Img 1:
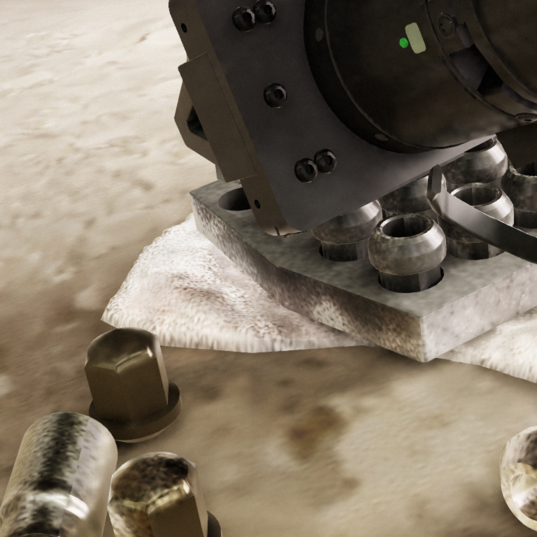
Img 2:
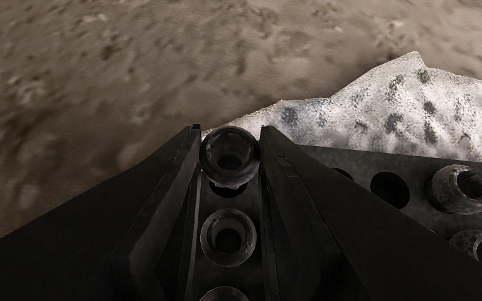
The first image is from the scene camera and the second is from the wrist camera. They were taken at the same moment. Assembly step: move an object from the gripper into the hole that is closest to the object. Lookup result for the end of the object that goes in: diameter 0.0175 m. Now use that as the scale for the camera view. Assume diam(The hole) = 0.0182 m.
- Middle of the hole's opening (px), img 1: (244, 198)
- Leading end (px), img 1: (240, 172)
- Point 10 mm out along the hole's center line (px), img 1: (239, 171)
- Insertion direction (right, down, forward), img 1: [0.15, 0.87, 0.46]
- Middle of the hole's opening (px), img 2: (228, 178)
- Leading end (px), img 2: (229, 171)
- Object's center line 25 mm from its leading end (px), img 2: (230, 153)
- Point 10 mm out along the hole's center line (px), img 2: (228, 170)
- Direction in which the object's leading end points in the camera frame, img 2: [-0.05, 0.32, 0.95]
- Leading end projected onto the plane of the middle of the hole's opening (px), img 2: (228, 178)
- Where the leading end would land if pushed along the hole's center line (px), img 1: (245, 198)

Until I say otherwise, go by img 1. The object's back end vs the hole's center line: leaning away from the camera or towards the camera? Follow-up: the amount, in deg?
Towards, 6°

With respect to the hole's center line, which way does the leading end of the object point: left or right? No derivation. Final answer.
Left

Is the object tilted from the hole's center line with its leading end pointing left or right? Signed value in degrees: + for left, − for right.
3
